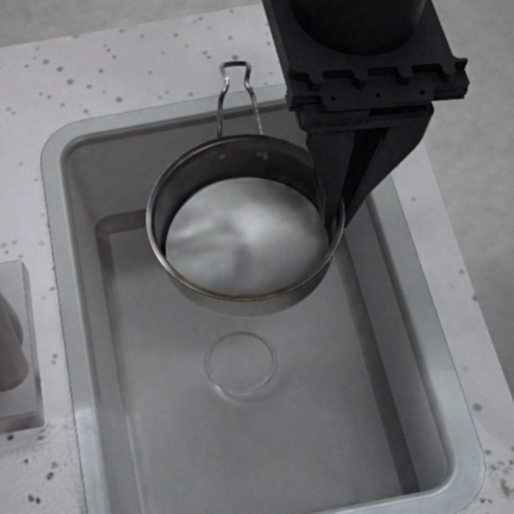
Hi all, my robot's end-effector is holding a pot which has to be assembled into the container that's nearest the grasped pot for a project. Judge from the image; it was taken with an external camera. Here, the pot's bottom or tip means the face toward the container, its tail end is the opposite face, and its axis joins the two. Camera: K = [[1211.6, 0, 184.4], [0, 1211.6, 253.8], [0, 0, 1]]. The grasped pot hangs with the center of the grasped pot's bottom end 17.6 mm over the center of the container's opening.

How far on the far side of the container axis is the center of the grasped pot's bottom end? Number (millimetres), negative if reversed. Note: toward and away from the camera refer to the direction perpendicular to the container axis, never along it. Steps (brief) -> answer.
Bottom at (246, 244), container at (239, 296)
Gap along the axis ≈ 17.6 mm
Pushed straight in, it lands at (247, 263)
Its miss has a component of 32.2 px further from the camera
Scale that way ≈ 1.65 px/mm
Offset = 32.2 / 1.65 = 19.5 mm
Answer: 19.5
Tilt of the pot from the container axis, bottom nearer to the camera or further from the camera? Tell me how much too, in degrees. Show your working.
If it were straight, the pot would be seen about 33° from end-on
It's seen about 32° from end-on
Its tail end leans 33 - 32 = 1° nearer to the camera, so its bottom points further from the camera
Answer: 1° further
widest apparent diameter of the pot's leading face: 170 px
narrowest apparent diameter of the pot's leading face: 144 px
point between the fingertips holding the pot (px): (331, 218)
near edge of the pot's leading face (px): (251, 319)
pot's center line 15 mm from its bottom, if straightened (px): (246, 228)
